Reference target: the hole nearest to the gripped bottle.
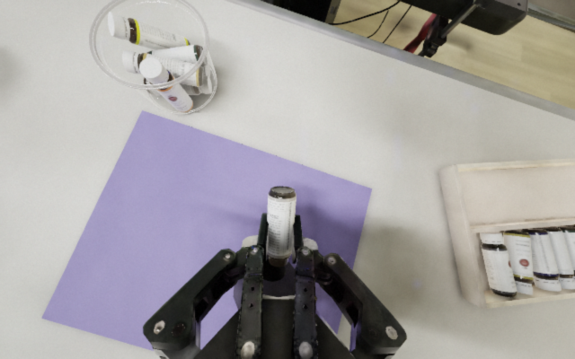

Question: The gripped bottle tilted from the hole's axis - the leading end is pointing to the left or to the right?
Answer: Right
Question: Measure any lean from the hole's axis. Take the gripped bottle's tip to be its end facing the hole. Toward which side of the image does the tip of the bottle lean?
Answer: Right
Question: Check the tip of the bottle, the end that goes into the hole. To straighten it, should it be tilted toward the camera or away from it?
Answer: Away from it
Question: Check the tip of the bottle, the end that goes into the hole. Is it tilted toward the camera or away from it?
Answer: Toward the camera
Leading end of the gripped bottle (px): [278, 260]
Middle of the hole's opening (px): [271, 269]
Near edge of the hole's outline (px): [269, 281]
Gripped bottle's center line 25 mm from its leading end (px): [279, 236]
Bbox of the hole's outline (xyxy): [256, 259, 285, 281]
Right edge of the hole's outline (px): [285, 272]
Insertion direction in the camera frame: [-0.16, 0.94, 0.31]
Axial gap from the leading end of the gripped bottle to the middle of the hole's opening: 11.7 mm
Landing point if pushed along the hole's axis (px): [276, 270]
